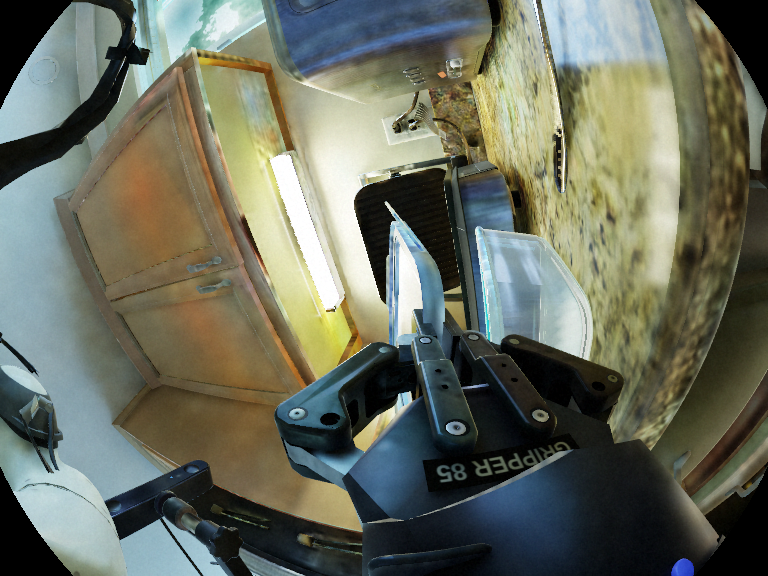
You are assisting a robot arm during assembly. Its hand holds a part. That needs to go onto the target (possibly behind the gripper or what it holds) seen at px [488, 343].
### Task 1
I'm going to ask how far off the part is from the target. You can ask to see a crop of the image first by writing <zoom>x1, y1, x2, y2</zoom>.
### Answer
<zoom>190, 126, 640, 576</zoom>
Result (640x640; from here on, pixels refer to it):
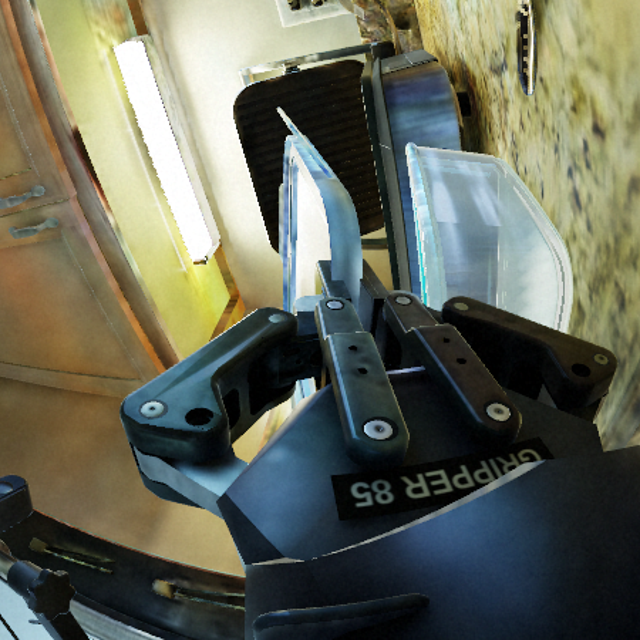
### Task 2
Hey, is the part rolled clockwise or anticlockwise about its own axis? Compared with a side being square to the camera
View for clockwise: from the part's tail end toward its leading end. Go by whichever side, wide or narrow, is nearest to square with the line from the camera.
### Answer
Clockwise
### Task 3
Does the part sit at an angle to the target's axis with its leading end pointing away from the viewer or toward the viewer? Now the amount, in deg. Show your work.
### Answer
If it were straight, the part would be seen about 104° from end-on
It's seen about 81° from end-on
Its tail end leans 104 - 81 = 23° toward the viewer, so its leading end points away from the viewer
=> 23° away
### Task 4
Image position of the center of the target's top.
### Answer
[424, 309]
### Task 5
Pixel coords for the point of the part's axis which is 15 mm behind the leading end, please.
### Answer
[291, 295]
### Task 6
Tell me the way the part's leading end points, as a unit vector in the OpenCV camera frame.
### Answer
[1.00, -0.03, 0.07]
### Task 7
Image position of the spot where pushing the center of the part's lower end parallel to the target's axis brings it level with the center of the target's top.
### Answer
[422, 284]
